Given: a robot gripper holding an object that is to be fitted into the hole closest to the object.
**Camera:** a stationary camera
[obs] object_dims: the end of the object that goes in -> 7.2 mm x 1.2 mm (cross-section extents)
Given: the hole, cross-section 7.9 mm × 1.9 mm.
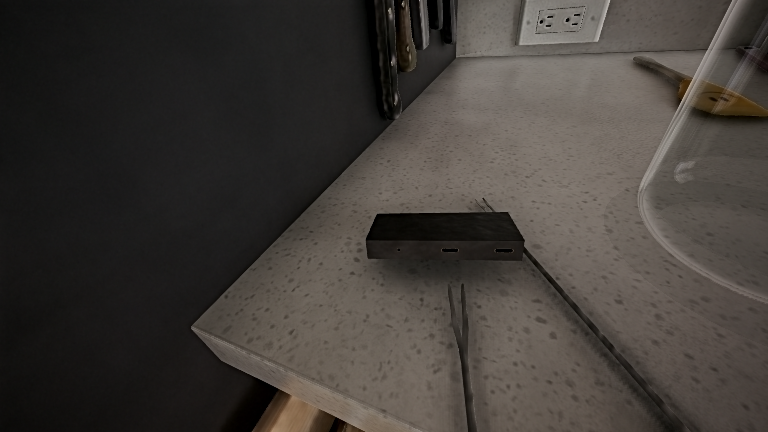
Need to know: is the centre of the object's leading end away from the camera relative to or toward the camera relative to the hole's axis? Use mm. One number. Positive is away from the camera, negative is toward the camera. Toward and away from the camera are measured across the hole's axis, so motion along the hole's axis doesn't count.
6.7
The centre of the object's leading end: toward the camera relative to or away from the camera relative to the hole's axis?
away
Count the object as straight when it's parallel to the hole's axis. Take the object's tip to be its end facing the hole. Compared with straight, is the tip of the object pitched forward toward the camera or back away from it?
The tip is pitched forward toward the camera.
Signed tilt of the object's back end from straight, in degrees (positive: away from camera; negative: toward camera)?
+10°
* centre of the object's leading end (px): (455, 284)
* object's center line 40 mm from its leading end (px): (466, 374)
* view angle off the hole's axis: 30°
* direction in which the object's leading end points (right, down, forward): [0.12, -0.55, 0.83]
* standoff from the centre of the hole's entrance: 18.2 mm
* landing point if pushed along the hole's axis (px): (453, 261)
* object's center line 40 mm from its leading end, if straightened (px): (464, 360)
